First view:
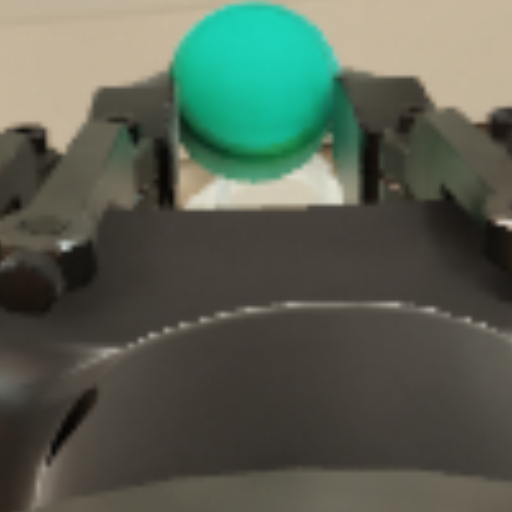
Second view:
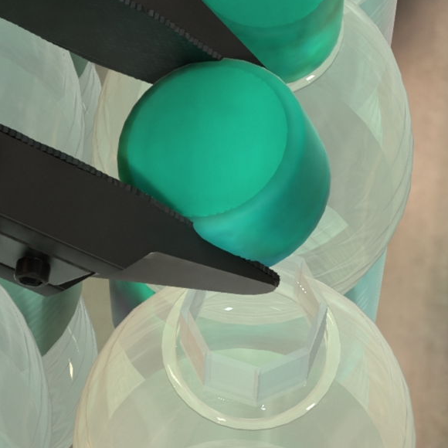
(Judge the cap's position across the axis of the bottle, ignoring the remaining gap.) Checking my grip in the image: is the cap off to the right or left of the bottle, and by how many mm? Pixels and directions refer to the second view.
Left, 3.8 mm
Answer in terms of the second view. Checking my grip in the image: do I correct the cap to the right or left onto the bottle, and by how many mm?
Right, 3.8 mm
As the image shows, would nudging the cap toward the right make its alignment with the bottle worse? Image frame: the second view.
No
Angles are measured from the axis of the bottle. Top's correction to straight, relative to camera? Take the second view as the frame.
2° away from the camera.
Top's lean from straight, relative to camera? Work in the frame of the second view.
2° toward the camera.
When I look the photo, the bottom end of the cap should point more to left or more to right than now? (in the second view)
left
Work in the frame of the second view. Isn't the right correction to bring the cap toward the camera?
Yes
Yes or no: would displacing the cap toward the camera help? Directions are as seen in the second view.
Yes
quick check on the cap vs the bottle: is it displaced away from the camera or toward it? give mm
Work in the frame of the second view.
away from the camera, 3.5 mm
